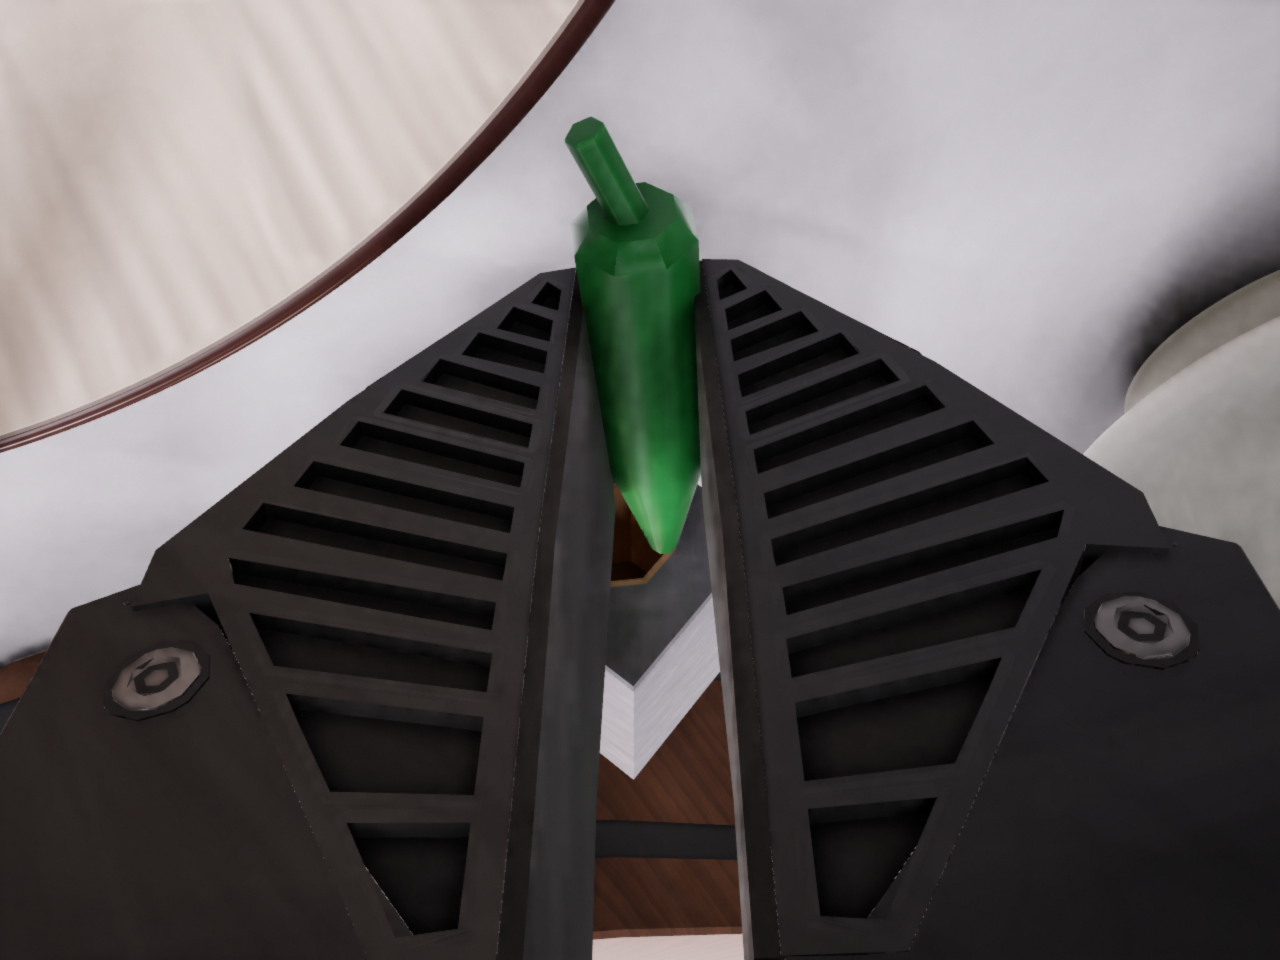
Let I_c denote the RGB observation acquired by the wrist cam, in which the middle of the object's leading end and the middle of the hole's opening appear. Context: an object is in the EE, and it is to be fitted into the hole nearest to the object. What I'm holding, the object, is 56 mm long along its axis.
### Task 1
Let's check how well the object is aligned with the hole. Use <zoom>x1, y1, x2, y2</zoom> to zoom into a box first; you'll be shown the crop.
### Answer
<zoom>380, 350, 850, 820</zoom>
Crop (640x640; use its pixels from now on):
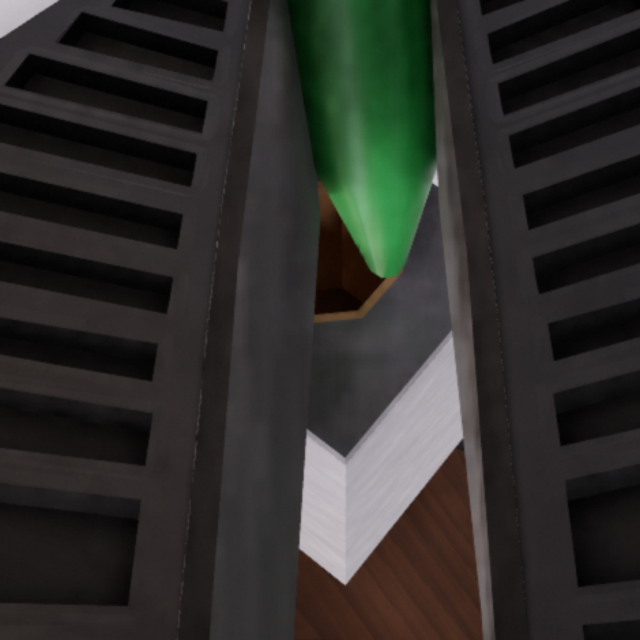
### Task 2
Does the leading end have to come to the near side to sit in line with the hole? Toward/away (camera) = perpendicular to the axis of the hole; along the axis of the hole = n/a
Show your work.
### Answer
Leading end at (387, 264), hole at (320, 249)
Gap along the axis ≈ 3.9 mm
Pushed straight in, it lands at (385, 285)
Its miss has a component of 34.8 px to the near side
Scale that way ≈ 10.17 px/mm
Offset = 34.8 / 10.17 = 3.4 mm
Final answer: No
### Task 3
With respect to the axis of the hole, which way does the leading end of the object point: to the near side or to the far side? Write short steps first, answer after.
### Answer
If it were straight, the object would be seen about 27° from end-on
It's seen about 34° from end-on
Its back end leans 34 - 27 = 7° to the far side, so its leading end points to the near side
Final answer: Near side
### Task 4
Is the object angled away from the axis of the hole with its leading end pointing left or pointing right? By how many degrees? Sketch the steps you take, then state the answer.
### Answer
Leading end at (387, 264)
30 mm back along its center line: (363, 22)
If it were straight, that would be at (398, 58)
The difference has a component of 34.7 px left
At about 14.8 px/mm, that's 34.7 / 14.8 = 2.3 mm
Its back end leans asin(2.3 / 30) = 4° that way, so its leading end points right
Final answer: Right, 4 deg
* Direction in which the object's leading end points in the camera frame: [0.07, 0.60, 0.80]
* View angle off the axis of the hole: 28 deg
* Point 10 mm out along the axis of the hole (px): (318, 192)
